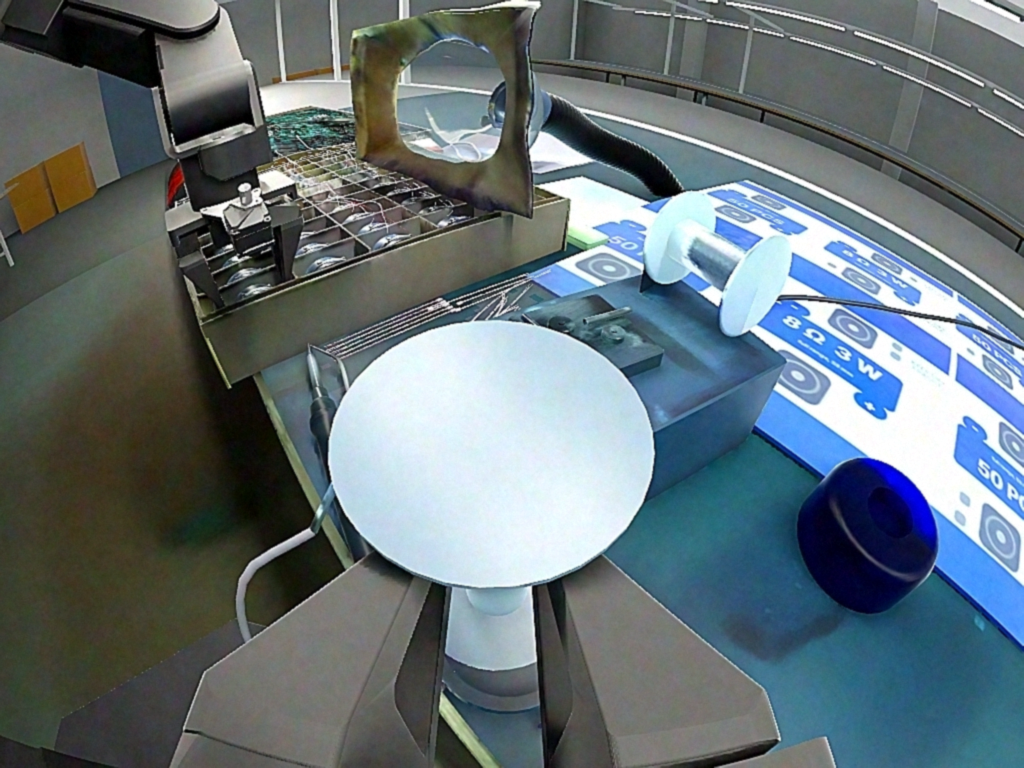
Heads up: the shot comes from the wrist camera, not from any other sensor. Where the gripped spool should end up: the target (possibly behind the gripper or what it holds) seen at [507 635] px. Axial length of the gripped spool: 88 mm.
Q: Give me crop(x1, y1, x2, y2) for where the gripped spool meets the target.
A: crop(250, 280, 730, 760)
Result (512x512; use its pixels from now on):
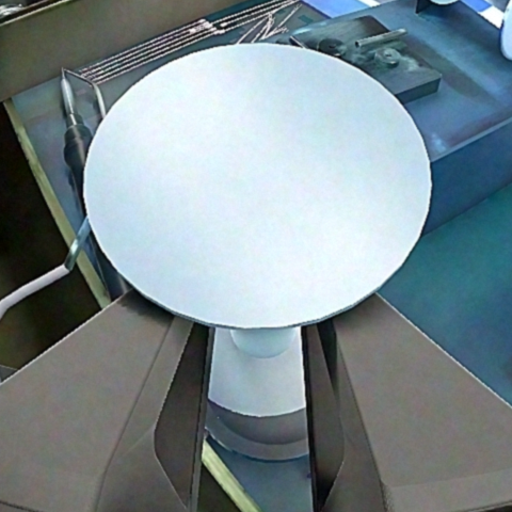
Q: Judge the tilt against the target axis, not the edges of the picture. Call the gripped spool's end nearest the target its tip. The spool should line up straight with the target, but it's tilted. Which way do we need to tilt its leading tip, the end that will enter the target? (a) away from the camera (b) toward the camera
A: b
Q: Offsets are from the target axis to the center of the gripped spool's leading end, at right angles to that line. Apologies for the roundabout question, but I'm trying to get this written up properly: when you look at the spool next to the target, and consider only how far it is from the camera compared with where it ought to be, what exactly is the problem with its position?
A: It's too close to the camera
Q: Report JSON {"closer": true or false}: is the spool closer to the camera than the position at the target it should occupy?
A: {"closer": true}
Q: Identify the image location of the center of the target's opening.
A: (274,379)
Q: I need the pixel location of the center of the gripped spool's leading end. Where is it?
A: (263,329)
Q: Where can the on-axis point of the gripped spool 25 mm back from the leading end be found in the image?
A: (262,301)
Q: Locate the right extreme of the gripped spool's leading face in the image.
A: (353,331)
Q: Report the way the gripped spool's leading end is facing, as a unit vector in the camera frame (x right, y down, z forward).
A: [-0.02, 0.68, 0.73]
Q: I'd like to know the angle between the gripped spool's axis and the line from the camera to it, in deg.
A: 17
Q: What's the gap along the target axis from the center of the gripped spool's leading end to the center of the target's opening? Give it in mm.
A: 79 mm
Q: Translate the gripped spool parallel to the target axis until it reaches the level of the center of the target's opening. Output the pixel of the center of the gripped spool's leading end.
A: (262,392)
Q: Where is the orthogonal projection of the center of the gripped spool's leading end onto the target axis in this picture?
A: (280,311)
